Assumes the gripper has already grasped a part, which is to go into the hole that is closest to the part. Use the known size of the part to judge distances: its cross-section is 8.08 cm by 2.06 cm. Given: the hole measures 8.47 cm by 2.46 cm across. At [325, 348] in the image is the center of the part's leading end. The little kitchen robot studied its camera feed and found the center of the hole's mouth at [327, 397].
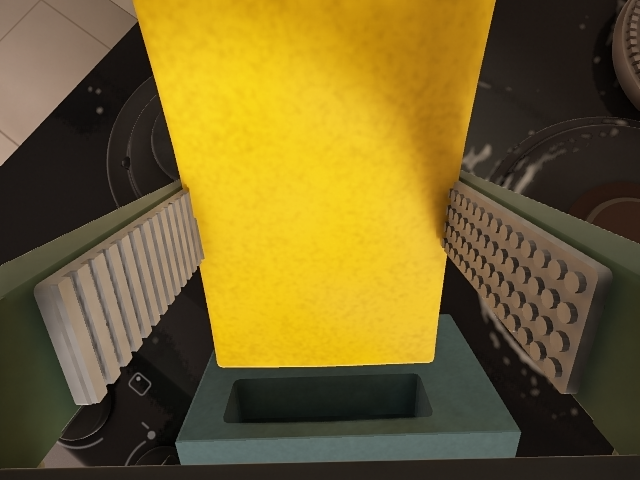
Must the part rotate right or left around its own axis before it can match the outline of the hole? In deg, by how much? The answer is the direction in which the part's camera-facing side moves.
0°
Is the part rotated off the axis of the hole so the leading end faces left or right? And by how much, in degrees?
0°
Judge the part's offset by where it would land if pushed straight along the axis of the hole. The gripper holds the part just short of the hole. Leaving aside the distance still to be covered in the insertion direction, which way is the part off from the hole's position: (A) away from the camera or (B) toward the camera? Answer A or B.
B
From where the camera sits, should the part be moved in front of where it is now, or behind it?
behind
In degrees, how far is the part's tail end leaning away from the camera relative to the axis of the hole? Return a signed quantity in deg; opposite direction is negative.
-6
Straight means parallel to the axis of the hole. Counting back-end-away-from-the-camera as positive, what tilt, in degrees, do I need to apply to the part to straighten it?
6 degrees
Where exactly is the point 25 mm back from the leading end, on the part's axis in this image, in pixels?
[323, 297]
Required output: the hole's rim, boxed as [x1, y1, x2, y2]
[220, 373, 435, 425]
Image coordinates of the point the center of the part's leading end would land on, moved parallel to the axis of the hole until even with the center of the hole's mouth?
[327, 400]
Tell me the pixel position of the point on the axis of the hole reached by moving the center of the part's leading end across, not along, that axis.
[325, 345]
